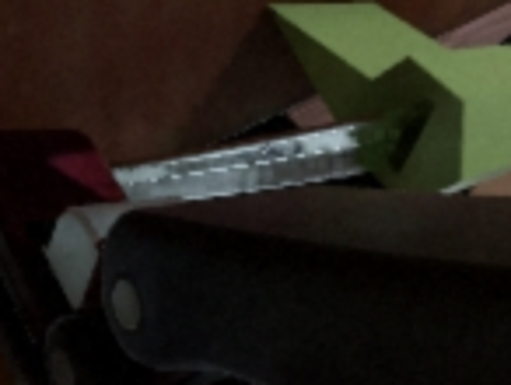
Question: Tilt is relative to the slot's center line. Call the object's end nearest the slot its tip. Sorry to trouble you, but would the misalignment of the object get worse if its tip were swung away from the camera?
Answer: Yes
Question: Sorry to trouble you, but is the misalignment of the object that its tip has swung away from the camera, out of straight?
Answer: Yes
